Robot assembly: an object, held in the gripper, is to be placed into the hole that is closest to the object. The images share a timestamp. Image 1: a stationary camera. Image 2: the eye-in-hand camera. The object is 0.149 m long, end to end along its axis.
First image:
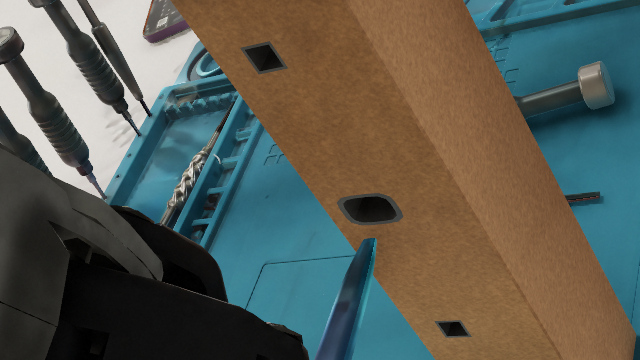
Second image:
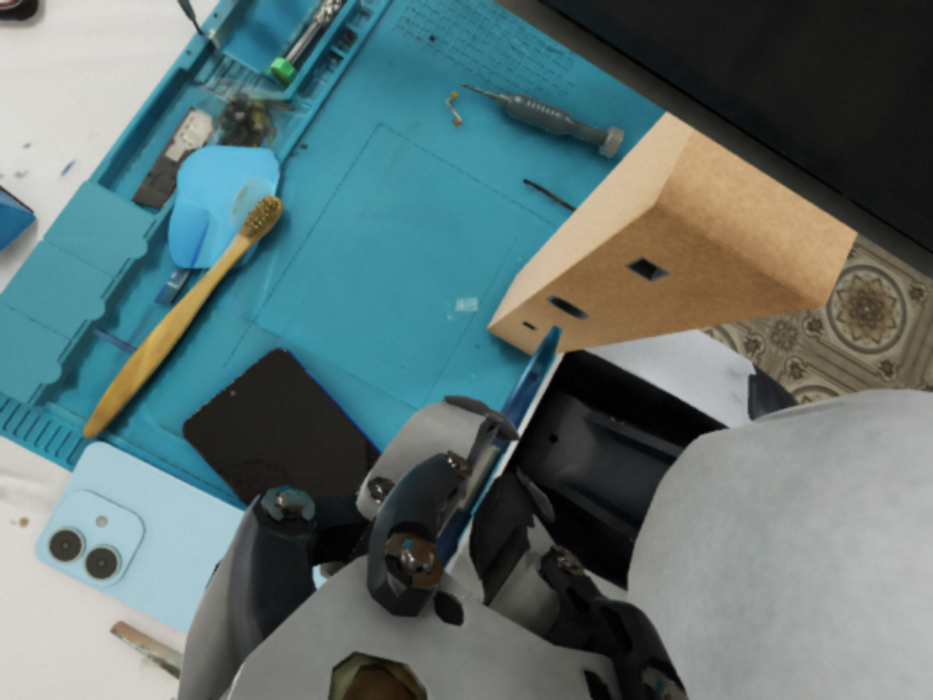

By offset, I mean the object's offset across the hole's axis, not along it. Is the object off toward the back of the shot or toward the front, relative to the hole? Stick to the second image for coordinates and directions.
Toward the back

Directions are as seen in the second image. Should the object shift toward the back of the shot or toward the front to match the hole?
Toward the front

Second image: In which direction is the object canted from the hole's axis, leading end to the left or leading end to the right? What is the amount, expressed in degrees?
0°

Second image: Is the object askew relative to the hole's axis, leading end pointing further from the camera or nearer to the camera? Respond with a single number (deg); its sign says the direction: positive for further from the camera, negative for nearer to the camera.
-1

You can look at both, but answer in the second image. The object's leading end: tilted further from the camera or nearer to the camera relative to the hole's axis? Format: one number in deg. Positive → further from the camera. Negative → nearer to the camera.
-1

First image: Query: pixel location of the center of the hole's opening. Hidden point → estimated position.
(369, 209)

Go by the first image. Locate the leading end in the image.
(370, 239)

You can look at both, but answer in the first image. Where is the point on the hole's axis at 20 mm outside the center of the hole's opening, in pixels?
(346, 276)

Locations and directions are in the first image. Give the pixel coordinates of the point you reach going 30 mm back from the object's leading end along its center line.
(336, 348)

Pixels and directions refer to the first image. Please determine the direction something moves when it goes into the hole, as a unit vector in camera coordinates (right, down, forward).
[0.29, -0.75, 0.60]

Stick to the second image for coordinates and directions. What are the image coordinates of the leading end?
(558, 327)

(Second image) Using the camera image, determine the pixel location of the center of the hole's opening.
(567, 307)

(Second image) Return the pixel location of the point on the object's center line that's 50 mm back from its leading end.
(493, 450)

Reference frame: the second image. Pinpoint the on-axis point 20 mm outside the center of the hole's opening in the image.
(541, 356)

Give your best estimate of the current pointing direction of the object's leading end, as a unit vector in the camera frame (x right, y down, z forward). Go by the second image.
[0.48, -0.87, 0.09]

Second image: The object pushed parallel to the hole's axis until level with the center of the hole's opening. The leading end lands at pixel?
(567, 310)

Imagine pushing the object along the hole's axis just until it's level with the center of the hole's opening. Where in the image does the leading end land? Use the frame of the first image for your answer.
(378, 216)

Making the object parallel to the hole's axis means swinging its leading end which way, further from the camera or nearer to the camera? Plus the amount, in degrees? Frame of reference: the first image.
Further, 1°
